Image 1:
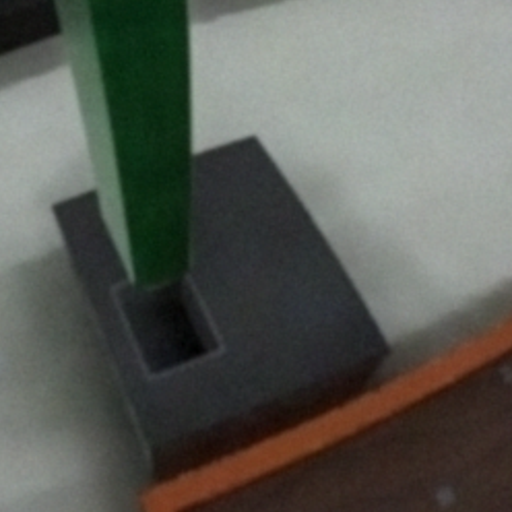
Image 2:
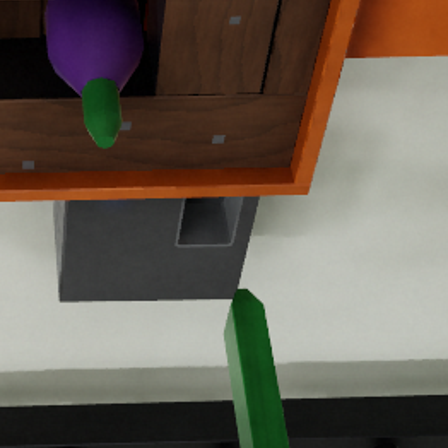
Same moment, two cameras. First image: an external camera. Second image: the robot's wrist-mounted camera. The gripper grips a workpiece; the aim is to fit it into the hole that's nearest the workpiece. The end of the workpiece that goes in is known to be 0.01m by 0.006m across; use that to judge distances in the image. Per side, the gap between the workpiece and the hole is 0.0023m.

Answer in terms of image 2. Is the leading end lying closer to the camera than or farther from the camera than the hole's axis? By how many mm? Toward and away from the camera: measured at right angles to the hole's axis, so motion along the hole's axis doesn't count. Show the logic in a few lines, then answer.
Image 2: leading end at (239, 297), hole at (208, 221)
Image 1: leading end at (148, 266), hole at (166, 318)
Let g be the gap along the axis, d the offset away from image 2's camera, and s the offset to the right in image 2
s ≈ 3.3 mm
In image 2 it looks 14.8 mm out along the axis: 0.78 g + 0.63 d - 0.01 s = 14.8
In image 1 it looks -1.5 mm across the axis (right is positive): -0.54 d - 0.84 s = -1.5
Solving: g = 20.9 mm, d = -2.4 mm
Final answer: Closer, 2.4 mm

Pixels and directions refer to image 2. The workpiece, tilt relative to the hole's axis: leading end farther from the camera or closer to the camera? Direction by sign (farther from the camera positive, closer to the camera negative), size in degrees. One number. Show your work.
Leading end at (239, 297)
30 mm back along its center line: (263, 439)
If it were straight, that would be at (264, 439)
The difference has a component of 0.4 px farther from the camera
At about 2.92 px/mm, that's 0.4 / 2.92 = 0.1 mm
Its rear end leans asin(0.1 / 30) = 0° that way
Final answer: 0

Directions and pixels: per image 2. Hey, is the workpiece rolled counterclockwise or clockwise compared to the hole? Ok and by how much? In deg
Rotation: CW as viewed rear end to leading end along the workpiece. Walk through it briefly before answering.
Across its leading end, its midline runs from (230, 297) to (248, 297)
Matched to the hole, that would run from (230, 297) to (248, 297)
So it's rolled about 0°
Final answer: 0°

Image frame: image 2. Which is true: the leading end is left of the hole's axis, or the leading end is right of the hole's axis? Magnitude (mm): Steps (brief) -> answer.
Leading end at (239, 297), hole at (208, 221)
Gap along the axis ≈ 20.9 mm
Pushed straight in, it lands at (224, 211)
Its miss has a component of 17.1 px right
Scale that way ≈ 5.16 px/mm
Offset = 17.1 / 5.16 = 3.3 mm
Final answer: Right, 3.3 mm
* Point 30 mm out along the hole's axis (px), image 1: (156, 185)
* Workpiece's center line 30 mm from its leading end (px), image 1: (121, 40)
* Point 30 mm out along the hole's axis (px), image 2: (229, 347)
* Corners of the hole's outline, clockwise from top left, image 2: (185, 197), (240, 196), (230, 244), (177, 244)
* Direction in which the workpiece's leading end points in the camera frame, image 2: [0.00, -0.77, 0.64]
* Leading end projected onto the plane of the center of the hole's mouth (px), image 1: (156, 342)
